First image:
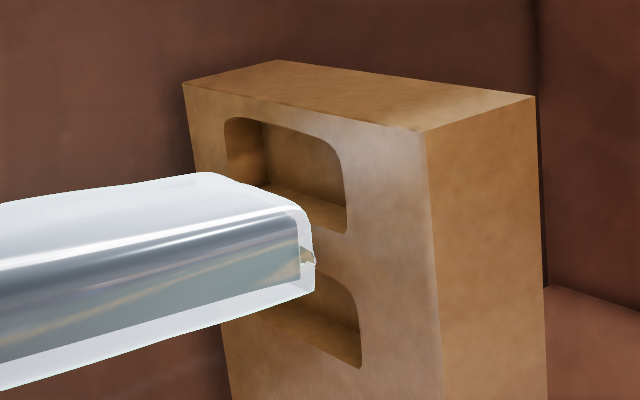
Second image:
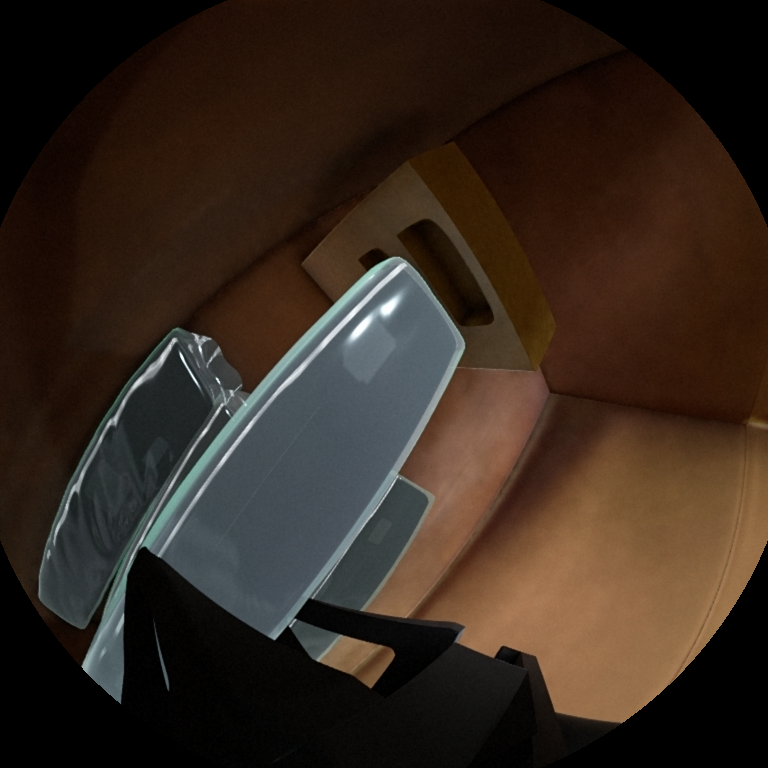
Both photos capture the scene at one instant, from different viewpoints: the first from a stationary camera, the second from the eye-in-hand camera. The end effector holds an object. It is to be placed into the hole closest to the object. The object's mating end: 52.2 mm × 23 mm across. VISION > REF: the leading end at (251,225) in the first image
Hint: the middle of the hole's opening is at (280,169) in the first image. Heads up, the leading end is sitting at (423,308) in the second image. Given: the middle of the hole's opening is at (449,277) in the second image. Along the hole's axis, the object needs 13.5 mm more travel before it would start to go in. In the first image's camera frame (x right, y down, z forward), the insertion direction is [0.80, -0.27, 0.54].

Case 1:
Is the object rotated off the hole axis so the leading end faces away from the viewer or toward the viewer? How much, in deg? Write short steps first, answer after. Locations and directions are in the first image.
If it were straight, the object would be seen about 62° from end-on
It's seen about 59° from end-on
Its tail end leans 62 - 59 = 3° toward the viewer, so its leading end points away from the viewer
Answer: 3 degrees away

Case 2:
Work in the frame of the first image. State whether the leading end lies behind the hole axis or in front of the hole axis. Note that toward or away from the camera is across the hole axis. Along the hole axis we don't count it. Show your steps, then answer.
The first image: leading end at (251,225), hole at (280,169)
The second image: leading end at (423,308), hole at (449,277)
Let g be the gap along the axis, d the offset away from the first image's camera, and s the offset downward in the first image
s ≈ 11.0 mm
In the first image it looks 11.0 mm out along the axis: 0.86 g + 0.51 d - 0.01 s = 11.0
In the second image it looks 0.7 mm across the axis (right is positive): -1.0 d - 0.02 s = 0.7
Solving: g = 13.5 mm, d = -0.9 mm
Answer: in front

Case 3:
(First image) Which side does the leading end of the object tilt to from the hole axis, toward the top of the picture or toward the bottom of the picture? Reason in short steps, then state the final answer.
Leading end at (251,225)
50 mm back along its center line: (61,278)
If it were straight, that would be at (61,291)
The difference has a component of 12.6 px toward the top of the picture
At about 4.57 px/mm, that's 12.6 / 4.57 = 2.8 mm
Its tail end leans asin(2.8 / 50) = 3° that way, so its leading end points toward the bottom of the picture
Answer: down

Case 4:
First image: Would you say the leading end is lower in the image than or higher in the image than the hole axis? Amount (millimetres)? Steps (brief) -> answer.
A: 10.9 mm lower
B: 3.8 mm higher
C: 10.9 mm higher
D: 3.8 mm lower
Leading end at (251,225), hole at (280,169)
Gap along the axis ≈ 13.5 mm
Pushed straight in, it lands at (295,210)
Its miss has a component of 42.9 px toward the bottom of the picture
Scale that way ≈ 3.92 px/mm
Offset = 42.9 / 3.92 = 10.9 mm
Answer: A
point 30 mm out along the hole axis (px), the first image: (177,202)
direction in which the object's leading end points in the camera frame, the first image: [0.79, -0.21, 0.58]
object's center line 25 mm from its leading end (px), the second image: (390,349)
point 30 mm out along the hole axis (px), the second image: (408,322)
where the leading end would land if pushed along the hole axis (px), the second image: (439,290)

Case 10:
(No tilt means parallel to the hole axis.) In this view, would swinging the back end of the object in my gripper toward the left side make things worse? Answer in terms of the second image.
No

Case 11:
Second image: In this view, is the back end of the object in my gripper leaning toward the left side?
No
